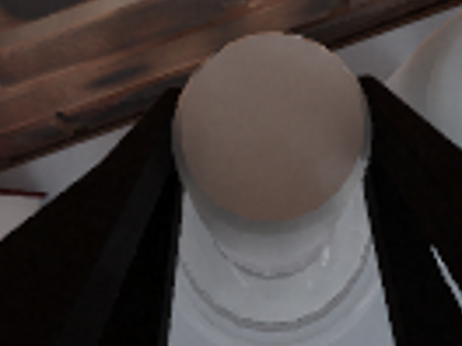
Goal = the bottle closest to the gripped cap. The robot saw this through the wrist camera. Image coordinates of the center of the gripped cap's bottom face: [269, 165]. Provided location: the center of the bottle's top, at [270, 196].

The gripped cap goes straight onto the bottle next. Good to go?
No. Swing the gripped cap's rear end 10 deg toward the bottom of the picture, pivoting on its lower end. Move the gripped cap 6.0 mm toward the bottom of the picture. Then guide it straight on.
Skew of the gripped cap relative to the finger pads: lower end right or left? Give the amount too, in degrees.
0 deg
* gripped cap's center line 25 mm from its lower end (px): [270, 128]
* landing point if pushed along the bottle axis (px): [269, 168]
